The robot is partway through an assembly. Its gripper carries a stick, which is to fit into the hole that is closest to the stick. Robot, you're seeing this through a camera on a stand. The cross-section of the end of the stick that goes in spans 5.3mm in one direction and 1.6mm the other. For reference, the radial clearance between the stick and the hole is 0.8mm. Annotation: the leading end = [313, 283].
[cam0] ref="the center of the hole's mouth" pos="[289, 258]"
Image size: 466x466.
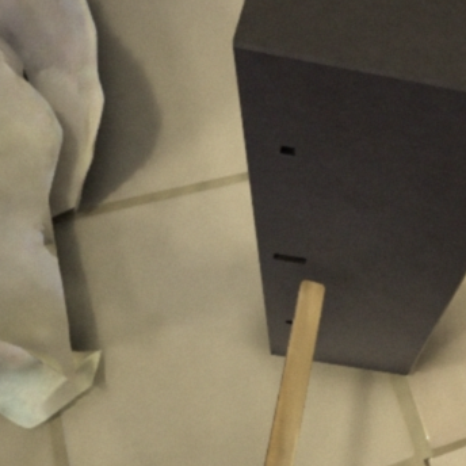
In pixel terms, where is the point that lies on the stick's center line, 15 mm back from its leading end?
[299, 352]

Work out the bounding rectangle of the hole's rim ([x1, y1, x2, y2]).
[272, 253, 306, 263]

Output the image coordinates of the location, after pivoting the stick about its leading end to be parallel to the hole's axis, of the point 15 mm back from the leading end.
[299, 353]

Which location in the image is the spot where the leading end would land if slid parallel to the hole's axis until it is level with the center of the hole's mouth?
[316, 266]

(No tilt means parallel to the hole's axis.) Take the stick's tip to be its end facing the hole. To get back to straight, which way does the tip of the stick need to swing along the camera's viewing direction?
Toward the camera
